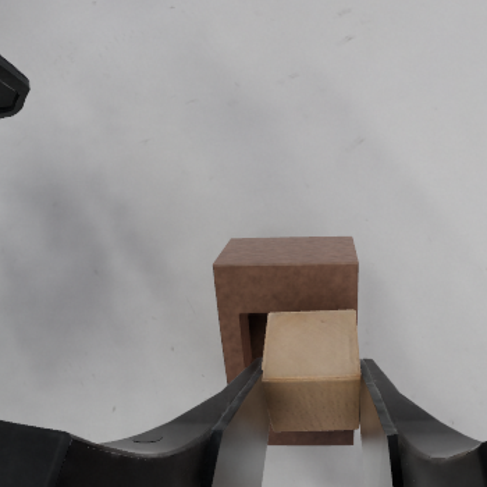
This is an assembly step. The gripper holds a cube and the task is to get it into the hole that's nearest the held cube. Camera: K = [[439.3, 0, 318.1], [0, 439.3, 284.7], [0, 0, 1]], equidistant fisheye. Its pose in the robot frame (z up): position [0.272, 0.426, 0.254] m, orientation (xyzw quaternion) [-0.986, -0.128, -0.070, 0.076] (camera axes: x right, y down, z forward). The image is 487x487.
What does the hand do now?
Tilt the cube's rear end 2.5° to the left and 18.4° toward the viewer, pivoting on its leading end. Shift the cube 12.0 mm to the left and 11.8 mm away from the viewer. Then slide it straight in.
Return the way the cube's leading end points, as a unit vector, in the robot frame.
[-0.08, 0.75, -0.66]
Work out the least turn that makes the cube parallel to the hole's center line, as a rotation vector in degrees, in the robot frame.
[-18, -5, -3]
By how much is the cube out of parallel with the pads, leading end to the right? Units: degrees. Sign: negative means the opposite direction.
-0.8
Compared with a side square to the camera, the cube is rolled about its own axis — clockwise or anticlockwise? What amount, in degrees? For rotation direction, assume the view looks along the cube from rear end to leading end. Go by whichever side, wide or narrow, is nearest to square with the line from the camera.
3.9° anticlockwise
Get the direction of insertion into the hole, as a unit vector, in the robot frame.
[0.02, 0.51, -0.86]
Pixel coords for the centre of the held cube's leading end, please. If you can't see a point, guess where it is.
[314, 339]
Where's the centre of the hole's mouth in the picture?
[281, 348]
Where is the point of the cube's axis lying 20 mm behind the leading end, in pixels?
[313, 383]
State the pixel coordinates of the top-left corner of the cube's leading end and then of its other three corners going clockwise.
[267, 311], [355, 308], [355, 363], [277, 366]
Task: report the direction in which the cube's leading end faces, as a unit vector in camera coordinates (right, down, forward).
[0.00, -0.65, 0.76]
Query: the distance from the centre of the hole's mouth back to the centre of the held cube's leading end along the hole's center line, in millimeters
11.0
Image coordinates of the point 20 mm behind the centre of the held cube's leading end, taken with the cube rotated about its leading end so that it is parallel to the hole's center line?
[312, 369]
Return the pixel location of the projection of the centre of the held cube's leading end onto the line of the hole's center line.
[279, 363]
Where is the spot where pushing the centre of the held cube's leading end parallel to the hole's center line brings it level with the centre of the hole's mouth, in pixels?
[314, 326]
